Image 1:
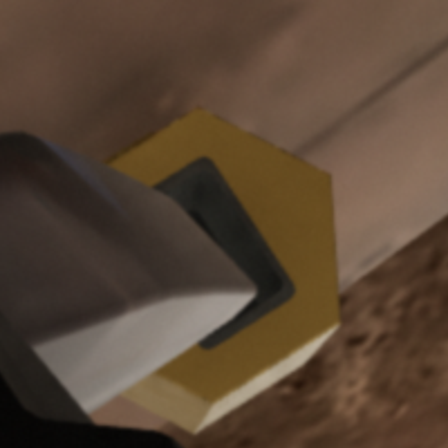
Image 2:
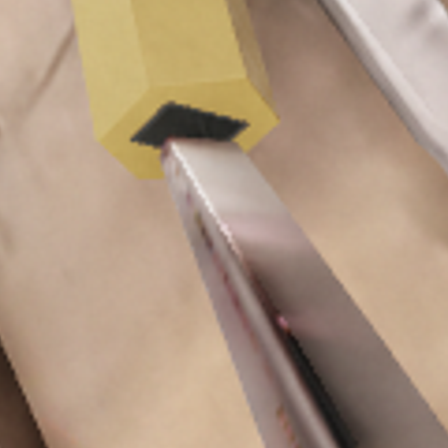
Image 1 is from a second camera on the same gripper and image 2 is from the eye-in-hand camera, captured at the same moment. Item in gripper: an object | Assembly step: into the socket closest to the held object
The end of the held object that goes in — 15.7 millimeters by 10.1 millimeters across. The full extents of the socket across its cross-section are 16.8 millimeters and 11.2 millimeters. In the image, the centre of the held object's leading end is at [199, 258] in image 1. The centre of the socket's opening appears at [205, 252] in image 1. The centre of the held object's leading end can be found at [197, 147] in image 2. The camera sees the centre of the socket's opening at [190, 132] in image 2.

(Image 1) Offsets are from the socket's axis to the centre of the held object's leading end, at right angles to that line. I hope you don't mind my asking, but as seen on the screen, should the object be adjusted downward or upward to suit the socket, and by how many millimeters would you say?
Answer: Upward, 2 mm
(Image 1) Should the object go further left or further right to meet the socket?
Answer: right
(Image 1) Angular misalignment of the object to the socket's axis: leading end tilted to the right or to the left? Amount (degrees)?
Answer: 13 degrees right
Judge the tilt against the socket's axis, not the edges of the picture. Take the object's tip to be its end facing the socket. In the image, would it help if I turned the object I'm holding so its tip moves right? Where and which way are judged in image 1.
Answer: No
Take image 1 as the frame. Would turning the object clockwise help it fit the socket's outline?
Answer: Yes.
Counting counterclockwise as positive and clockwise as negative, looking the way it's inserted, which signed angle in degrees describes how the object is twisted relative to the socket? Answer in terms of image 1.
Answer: 11°
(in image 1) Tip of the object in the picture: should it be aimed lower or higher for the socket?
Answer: lower
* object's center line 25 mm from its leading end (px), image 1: [156, 268]
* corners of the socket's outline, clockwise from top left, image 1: [125, 216], [207, 166], [286, 287], [204, 339]
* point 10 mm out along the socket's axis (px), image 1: [211, 236]
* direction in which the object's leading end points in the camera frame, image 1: [0.22, 0.02, 0.98]
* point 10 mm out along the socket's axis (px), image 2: [200, 177]
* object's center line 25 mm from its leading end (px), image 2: [246, 241]
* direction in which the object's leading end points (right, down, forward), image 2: [-0.32, -0.55, 0.77]
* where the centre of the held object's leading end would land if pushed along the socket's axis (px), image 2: [192, 125]
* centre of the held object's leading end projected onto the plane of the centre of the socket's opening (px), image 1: [196, 265]
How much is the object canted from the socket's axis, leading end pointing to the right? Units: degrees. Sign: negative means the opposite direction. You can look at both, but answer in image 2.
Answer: -10
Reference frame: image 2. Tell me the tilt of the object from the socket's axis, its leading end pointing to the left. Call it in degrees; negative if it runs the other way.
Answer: 10
